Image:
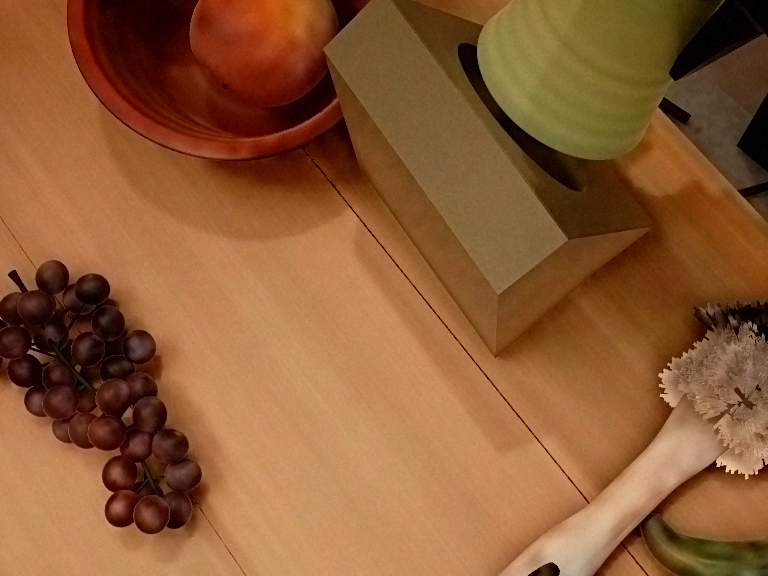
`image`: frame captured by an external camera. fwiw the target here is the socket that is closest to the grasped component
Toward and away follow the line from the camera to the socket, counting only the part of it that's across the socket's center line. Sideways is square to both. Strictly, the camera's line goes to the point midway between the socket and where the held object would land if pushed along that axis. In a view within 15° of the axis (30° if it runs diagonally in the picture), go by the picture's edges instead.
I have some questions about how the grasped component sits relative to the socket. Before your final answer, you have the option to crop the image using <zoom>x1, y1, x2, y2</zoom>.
<zoom>370, 0, 670, 300</zoom>
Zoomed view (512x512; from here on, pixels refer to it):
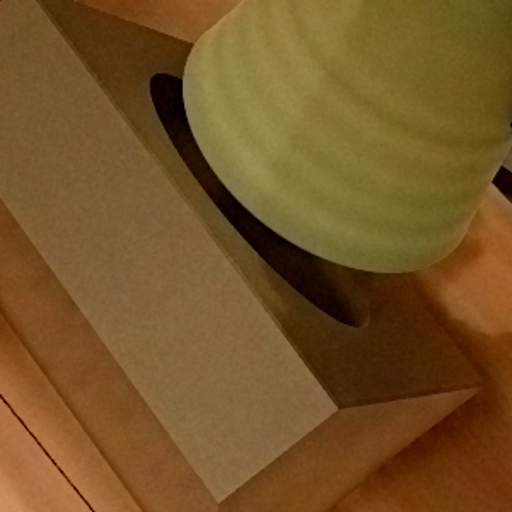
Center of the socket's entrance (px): (263, 198)
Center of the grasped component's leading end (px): (329, 140)
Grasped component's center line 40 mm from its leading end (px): (420, 24)
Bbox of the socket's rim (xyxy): [150, 74, 369, 327]
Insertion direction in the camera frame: [-0.70, 0.58, 0.42]
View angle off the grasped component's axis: 53°
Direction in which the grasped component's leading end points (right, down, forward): [-0.38, 0.50, 0.78]
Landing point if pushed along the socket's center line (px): (262, 198)
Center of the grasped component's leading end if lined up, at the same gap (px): (329, 140)
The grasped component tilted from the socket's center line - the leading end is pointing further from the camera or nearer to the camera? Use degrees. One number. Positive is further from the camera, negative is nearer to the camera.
27
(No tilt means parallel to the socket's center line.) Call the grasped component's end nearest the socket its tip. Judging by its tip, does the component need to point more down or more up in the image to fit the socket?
up
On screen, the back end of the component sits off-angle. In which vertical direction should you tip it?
Down
